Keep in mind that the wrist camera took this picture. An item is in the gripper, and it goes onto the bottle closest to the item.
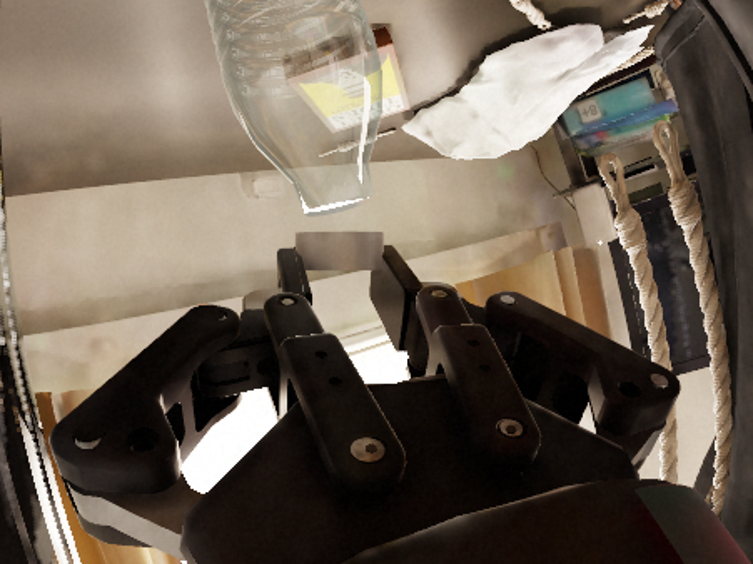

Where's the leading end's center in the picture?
(339, 232)

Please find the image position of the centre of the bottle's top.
(339, 206)

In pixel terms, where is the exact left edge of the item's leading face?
(295, 233)

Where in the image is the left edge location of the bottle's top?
(304, 215)

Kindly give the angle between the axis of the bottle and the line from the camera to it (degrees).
79.7°

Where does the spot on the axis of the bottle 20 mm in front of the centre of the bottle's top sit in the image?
(353, 261)

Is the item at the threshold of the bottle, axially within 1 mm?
no

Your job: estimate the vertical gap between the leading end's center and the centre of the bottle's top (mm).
10.0 mm

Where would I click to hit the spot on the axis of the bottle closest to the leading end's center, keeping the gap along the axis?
(346, 233)

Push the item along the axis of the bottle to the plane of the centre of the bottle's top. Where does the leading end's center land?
(331, 204)

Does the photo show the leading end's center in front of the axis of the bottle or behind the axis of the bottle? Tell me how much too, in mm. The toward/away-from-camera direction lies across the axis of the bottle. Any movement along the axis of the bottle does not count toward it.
Hard to tell from this view: probably between 13.0 mm in front and 1.0 mm behind. A closer look or another angle would help.

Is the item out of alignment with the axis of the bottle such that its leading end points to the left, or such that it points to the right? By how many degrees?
right, 13.9°

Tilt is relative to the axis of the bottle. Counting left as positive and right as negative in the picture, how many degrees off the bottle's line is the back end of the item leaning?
13.9°

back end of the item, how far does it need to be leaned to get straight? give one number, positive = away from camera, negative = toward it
-5.4°

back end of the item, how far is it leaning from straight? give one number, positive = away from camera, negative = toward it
+5.4°
